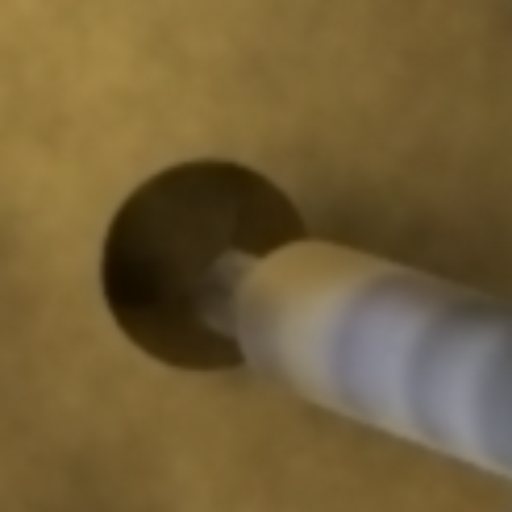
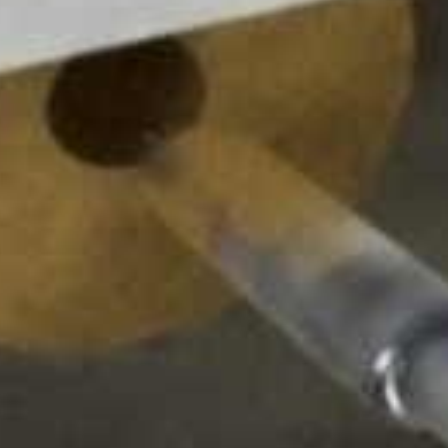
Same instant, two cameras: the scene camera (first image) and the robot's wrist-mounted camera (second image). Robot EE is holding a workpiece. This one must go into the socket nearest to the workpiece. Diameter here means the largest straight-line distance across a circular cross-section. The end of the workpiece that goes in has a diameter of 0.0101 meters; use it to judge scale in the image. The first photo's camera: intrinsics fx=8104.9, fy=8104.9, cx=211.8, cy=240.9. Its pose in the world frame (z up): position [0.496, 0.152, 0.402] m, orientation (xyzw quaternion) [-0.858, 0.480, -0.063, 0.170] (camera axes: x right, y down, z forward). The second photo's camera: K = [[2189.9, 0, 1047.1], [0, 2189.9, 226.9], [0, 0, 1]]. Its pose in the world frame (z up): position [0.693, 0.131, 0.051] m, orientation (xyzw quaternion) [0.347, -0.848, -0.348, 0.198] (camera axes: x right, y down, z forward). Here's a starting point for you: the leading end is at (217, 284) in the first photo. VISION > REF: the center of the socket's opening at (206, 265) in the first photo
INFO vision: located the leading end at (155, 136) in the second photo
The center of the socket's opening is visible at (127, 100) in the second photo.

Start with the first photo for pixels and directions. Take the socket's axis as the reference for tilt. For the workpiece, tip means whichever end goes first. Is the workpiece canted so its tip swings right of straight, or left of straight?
Left
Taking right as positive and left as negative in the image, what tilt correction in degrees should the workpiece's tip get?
15°
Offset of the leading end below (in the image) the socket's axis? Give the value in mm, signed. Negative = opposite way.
0
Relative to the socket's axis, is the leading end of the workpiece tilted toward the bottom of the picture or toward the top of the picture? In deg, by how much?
1° up
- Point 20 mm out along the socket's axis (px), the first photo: (261, 311)
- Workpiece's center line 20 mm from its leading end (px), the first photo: (349, 332)
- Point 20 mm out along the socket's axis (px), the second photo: (207, 214)
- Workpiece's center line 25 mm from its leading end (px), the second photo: (256, 218)
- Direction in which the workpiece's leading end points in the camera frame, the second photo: [-0.62, -0.30, 0.72]
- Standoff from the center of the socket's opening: 6 mm
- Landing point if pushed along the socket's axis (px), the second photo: (131, 103)
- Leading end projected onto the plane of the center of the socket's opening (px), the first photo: (201, 270)
